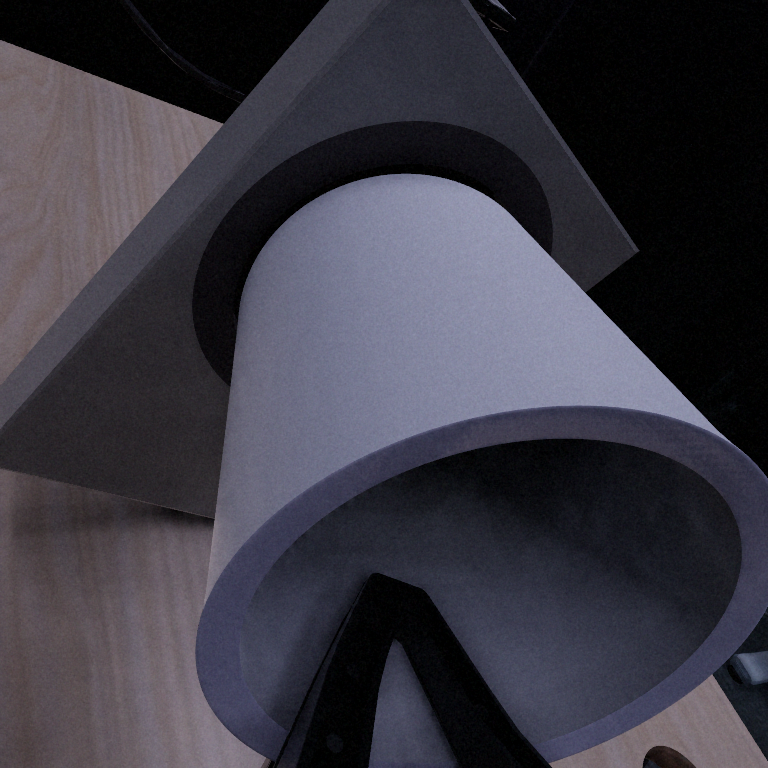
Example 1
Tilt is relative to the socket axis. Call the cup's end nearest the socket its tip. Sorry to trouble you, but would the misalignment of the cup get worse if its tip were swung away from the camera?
Yes

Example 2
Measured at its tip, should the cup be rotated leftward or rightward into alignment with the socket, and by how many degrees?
Leftward, 3°

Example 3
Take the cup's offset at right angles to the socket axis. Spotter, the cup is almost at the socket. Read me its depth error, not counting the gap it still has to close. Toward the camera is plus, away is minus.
+7.0 mm

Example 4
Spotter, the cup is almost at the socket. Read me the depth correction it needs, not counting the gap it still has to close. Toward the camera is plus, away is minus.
-7.0 mm
